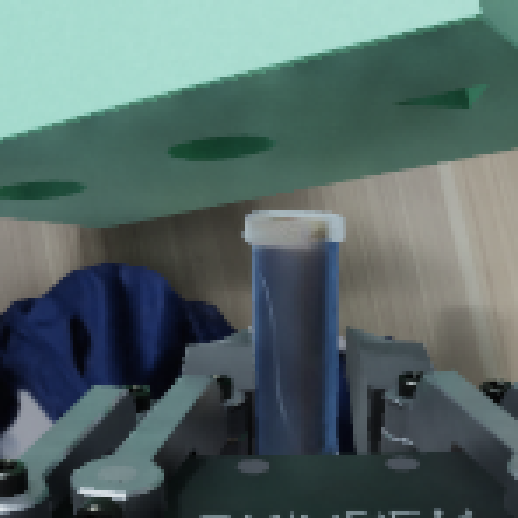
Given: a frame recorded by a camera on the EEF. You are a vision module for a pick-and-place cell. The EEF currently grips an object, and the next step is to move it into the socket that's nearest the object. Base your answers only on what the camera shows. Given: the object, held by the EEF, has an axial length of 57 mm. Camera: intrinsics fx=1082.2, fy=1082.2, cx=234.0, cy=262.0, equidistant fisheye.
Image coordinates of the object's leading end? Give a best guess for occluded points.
(294, 213)

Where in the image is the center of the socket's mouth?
(221, 148)

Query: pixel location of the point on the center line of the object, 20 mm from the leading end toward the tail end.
(292, 309)

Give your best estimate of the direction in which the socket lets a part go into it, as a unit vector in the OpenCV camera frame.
[-0.10, -0.99, 0.10]

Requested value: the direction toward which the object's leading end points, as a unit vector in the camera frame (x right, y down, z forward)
[0.01, -0.99, -0.11]

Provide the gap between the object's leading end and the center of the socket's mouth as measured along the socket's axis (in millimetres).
16.3

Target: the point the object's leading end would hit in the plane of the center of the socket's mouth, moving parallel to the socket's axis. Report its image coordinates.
(285, 136)

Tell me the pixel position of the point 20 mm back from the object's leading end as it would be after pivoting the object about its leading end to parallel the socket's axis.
(304, 310)

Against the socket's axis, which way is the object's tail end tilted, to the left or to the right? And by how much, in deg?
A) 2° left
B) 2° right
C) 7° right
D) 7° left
D

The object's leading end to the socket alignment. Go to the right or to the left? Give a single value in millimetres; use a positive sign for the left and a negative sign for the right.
13.7

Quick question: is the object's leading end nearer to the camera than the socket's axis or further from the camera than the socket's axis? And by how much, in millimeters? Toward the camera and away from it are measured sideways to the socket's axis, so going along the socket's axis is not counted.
Hard to tell from this view: probably between 8.0 mm nearer and 7.0 mm further. I'd look again from closer, or from another side.

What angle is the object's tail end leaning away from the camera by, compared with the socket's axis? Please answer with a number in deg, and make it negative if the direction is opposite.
12

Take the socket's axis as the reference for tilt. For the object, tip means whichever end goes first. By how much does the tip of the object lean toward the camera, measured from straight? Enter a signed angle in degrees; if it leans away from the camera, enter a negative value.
12°
